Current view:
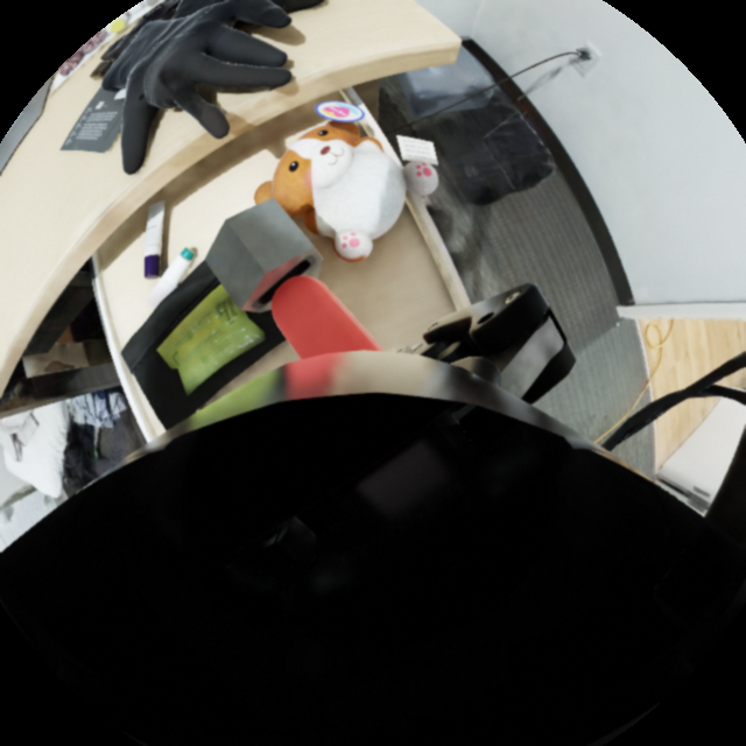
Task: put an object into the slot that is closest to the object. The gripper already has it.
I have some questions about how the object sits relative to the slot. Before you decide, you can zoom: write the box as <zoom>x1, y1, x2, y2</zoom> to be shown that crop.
<zoom>200, 190, 360, 350</zoom>
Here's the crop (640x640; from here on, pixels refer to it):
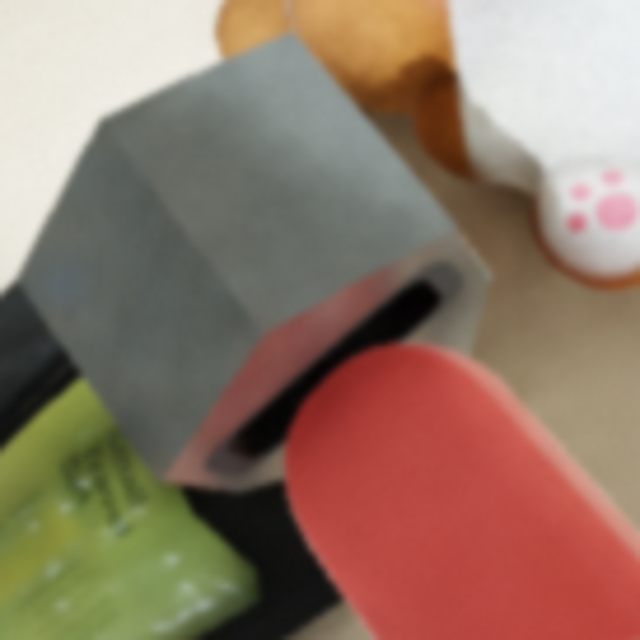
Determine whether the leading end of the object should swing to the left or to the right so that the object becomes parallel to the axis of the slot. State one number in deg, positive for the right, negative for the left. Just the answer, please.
0
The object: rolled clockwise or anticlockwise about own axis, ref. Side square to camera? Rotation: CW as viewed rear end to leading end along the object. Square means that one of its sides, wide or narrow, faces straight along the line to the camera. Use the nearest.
anticlockwise
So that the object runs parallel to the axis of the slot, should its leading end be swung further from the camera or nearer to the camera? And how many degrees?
1° further
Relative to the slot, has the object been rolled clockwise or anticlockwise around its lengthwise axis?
anticlockwise
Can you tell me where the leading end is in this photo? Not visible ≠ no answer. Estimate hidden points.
[337, 380]
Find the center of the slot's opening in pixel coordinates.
[334, 371]
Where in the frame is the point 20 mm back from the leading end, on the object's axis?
[421, 486]
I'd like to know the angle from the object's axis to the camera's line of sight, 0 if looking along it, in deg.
73
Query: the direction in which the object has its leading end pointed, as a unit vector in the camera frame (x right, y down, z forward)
[-0.62, -0.78, -0.12]
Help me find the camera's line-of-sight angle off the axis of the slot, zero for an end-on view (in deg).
72
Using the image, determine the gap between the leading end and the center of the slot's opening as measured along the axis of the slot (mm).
0.5
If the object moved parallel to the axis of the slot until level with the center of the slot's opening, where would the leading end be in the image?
[335, 377]
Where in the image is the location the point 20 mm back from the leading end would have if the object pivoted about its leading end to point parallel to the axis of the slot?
[420, 486]
